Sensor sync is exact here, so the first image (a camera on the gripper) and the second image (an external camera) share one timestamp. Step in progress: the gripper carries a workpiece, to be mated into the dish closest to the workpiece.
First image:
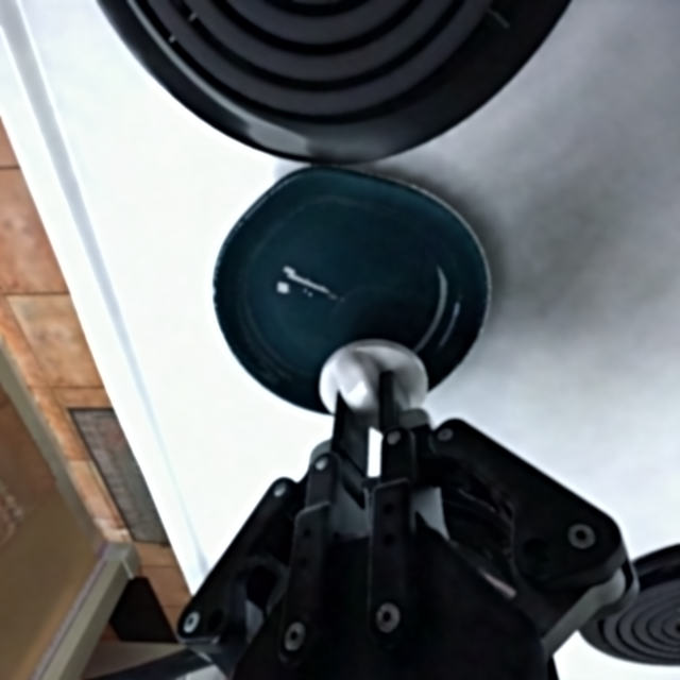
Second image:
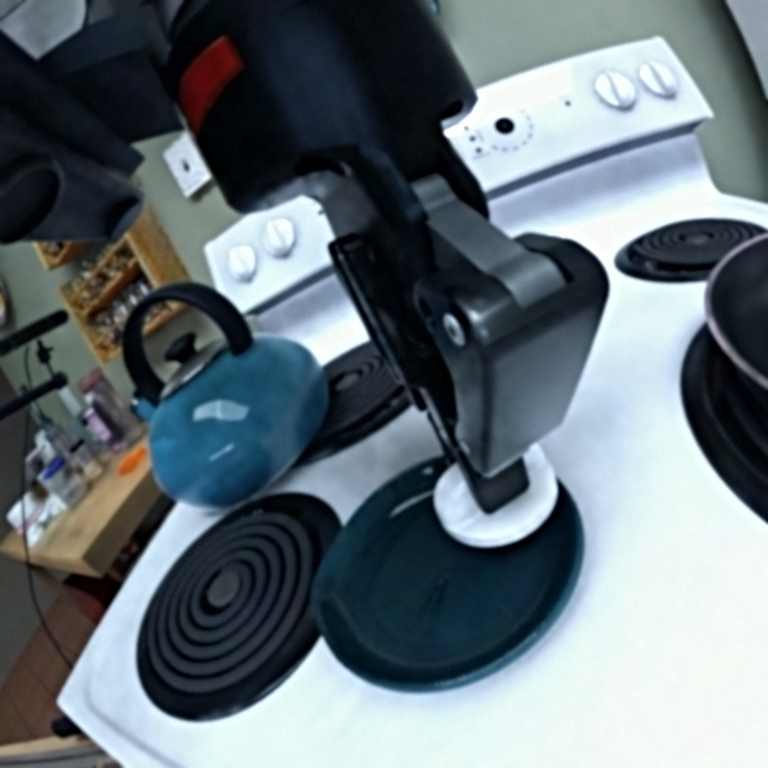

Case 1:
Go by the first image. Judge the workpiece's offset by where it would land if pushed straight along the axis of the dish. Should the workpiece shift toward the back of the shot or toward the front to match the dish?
Toward the front
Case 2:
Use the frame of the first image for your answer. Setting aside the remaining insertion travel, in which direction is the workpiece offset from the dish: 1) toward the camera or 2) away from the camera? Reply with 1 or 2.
2
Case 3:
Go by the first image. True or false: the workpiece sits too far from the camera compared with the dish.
True
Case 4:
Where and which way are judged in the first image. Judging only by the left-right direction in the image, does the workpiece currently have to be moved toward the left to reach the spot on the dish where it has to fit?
Yes
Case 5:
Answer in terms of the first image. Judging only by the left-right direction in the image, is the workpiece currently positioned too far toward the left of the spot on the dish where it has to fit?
No
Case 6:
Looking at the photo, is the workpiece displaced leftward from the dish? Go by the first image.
No
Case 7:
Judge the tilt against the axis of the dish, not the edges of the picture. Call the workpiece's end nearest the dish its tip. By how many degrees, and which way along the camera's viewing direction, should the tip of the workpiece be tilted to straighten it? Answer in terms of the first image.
4° away from the camera
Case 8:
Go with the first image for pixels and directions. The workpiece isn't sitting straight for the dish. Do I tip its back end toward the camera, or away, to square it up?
Toward
